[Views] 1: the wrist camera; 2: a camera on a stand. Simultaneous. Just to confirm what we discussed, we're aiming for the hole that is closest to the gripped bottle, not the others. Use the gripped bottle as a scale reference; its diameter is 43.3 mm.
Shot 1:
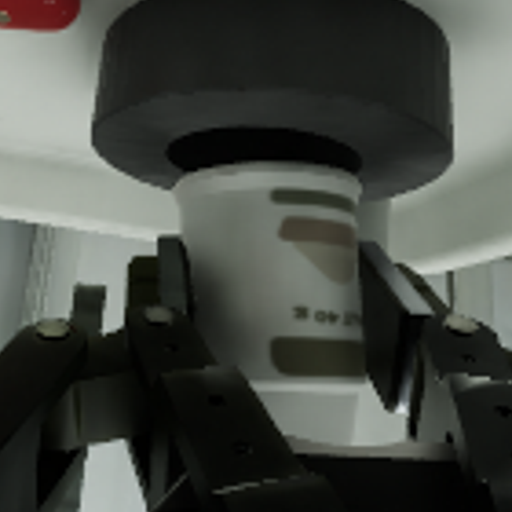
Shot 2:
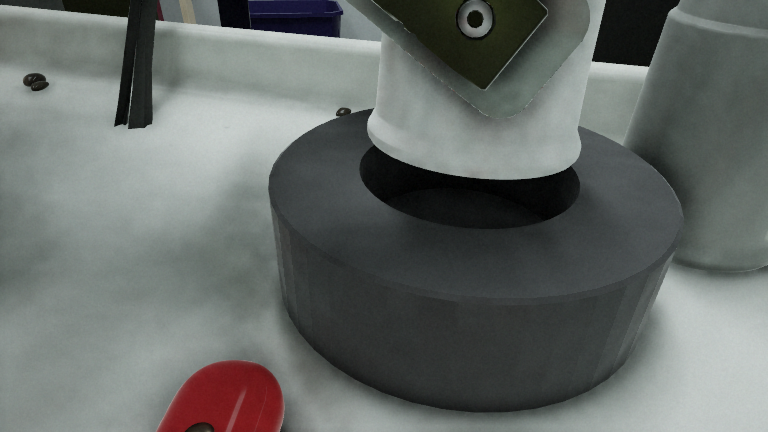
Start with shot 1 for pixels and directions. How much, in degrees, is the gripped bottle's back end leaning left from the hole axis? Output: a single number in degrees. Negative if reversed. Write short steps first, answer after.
Leading end at (264, 186)
50 mm back along its center line: (273, 410)
If it were straight, that would be at (251, 408)
The difference has a component of 21.9 px right
At about 4.77 px/mm, that's 21.9 / 4.77 = 4.6 mm
Its back end leans asin(4.6 / 50) = 5° that way, so its leading end points left
Answer: -5
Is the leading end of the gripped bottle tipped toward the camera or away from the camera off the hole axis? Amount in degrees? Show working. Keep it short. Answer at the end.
If it were straight, the gripped bottle would be seen about 73° from end-on
It's seen about 76° from end-on
Its back end leans 76 - 73 = 3° away from the camera, so its leading end points toward the camera
Answer: Toward, 3 degrees
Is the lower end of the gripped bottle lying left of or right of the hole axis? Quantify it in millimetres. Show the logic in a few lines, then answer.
Leading end at (264, 186), hole at (261, 161)
Gap along the axis ≈ 6.3 mm
Pushed straight in, it lands at (265, 161)
Its miss has a component of 4.6 px right
Scale that way ≈ 4.24 px/mm
Offset = 4.6 / 4.24 = 1.1 mm
Answer: Right, 1.1 mm
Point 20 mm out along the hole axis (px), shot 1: (256, 242)
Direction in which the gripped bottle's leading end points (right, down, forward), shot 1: [0.03, -0.95, 0.30]
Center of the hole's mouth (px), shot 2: (467, 168)
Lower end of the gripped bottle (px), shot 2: (470, 139)
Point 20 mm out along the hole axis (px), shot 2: (478, 75)
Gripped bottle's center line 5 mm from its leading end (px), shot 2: (473, 116)
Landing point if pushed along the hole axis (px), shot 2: (467, 166)
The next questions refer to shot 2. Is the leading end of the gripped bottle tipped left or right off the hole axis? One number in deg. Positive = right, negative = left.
-1
